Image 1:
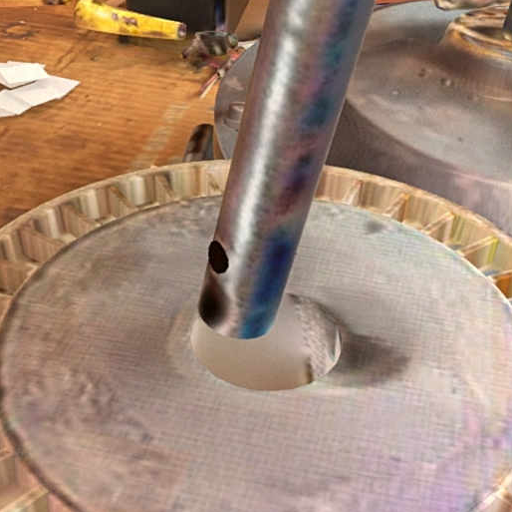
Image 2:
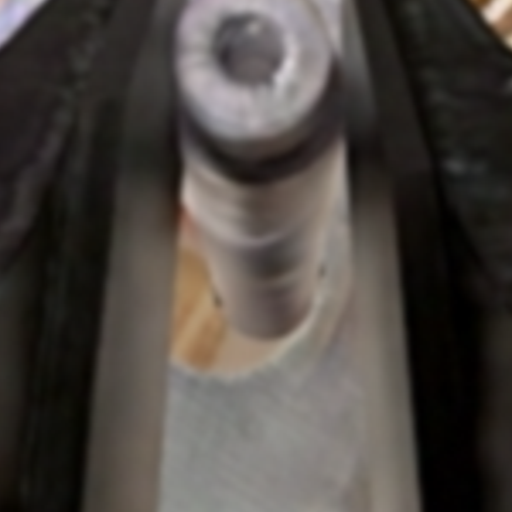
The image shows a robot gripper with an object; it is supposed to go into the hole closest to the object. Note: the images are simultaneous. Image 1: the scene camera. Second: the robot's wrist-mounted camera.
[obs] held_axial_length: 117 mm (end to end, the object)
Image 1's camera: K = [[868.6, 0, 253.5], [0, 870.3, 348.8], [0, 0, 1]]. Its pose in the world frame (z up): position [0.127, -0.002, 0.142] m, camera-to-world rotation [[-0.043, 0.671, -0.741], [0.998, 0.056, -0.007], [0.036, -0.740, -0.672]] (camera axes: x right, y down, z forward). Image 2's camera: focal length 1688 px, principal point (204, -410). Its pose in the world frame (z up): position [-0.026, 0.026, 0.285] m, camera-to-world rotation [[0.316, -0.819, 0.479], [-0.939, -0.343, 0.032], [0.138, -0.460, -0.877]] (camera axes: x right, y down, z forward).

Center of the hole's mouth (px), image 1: (266, 337)
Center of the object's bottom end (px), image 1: (235, 313)
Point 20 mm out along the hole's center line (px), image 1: (272, 246)
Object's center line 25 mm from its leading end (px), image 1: (268, 195)
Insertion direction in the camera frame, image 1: [-0.04, 0.74, 0.67]
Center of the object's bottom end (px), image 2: (265, 285)
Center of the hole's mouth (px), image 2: (224, 265)
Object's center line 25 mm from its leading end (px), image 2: (264, 253)
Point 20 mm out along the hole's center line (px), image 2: (247, 247)
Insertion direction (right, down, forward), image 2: [-0.14, 0.46, 0.88]
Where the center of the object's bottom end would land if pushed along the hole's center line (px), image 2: (260, 288)
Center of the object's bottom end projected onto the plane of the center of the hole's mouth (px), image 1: (235, 331)
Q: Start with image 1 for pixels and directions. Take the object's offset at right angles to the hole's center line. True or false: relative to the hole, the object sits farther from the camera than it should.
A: True
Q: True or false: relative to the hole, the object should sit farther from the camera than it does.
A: False
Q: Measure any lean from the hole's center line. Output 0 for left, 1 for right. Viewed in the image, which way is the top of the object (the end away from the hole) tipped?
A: 1
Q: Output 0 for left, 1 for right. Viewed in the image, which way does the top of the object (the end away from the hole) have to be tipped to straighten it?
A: 0
